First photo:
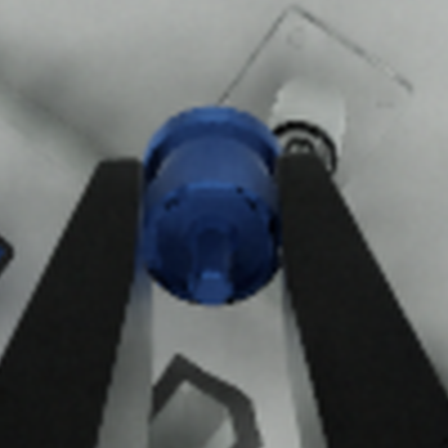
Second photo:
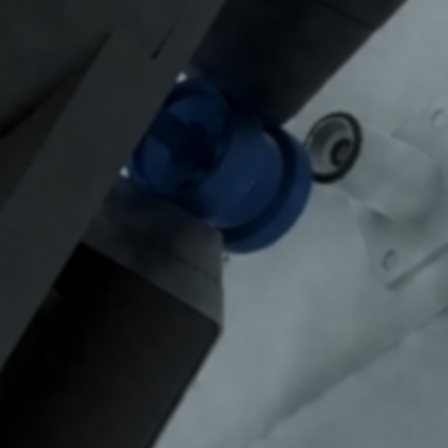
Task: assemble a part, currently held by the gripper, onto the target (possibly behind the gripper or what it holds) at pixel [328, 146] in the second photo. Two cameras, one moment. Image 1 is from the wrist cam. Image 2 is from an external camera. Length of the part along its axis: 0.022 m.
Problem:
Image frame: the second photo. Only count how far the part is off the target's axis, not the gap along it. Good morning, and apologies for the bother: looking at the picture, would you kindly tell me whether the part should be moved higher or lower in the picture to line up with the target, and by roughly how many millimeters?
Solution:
Higher, by 8.0 mm
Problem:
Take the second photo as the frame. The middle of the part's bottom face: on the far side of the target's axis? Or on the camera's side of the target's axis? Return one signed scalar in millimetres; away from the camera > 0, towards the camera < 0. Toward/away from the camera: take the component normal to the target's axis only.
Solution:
1.3
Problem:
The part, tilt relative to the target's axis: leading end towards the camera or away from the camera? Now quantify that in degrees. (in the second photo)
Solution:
Away, 7°
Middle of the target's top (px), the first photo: (297, 159)
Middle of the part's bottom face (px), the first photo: (214, 168)
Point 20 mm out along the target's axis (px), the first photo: (277, 240)
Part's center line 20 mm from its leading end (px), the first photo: (211, 275)
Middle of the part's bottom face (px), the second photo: (256, 192)
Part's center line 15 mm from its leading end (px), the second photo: (178, 136)
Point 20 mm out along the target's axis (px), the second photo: (203, 83)
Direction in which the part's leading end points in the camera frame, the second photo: [0.51, 0.38, 0.77]
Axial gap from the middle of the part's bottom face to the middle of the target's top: 5.6 mm
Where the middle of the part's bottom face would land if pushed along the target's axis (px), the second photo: (290, 207)
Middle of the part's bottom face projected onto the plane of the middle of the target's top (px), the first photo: (222, 147)
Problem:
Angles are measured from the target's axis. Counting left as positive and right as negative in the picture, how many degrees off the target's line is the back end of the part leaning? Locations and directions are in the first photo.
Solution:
-9°
